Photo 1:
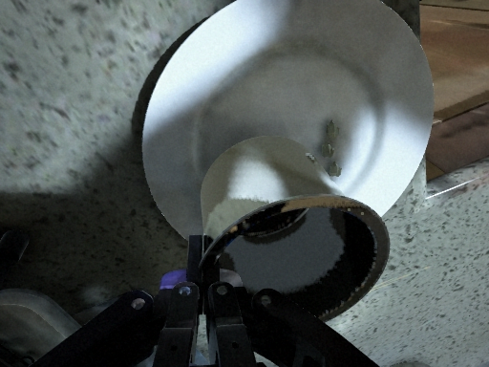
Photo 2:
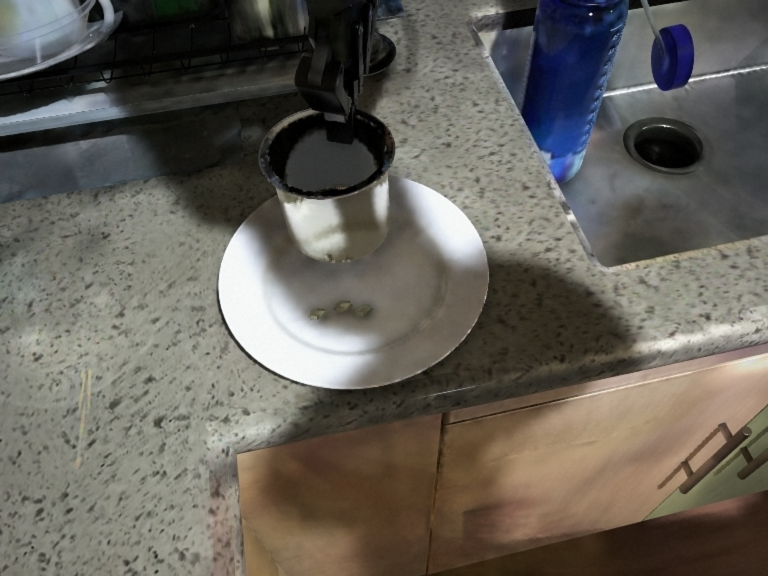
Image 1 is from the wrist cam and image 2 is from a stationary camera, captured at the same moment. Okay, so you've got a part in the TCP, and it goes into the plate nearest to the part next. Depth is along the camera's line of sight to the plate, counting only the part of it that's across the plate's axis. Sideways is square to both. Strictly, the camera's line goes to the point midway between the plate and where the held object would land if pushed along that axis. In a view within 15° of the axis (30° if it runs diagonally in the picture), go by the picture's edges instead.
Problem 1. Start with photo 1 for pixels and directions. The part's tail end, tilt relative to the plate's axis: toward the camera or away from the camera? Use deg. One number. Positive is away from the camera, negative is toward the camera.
1.4

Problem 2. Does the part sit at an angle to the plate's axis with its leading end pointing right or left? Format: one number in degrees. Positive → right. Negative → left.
0.8
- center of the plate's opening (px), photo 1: (295, 158)
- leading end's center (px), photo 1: (260, 189)
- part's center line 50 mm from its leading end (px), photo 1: (280, 234)
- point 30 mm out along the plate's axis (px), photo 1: (309, 177)
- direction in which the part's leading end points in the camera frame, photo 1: [-0.19, -0.53, 0.83]
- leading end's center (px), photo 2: (339, 223)
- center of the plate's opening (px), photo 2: (350, 266)
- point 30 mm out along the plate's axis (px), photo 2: (347, 243)
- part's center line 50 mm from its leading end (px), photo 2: (332, 180)
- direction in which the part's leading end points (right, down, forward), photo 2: [0.05, 0.58, 0.81]
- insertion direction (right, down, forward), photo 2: [0.02, 0.58, 0.81]
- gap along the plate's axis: 1.7 cm
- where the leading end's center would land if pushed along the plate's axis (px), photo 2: (341, 237)
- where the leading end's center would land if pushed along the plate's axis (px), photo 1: (255, 177)
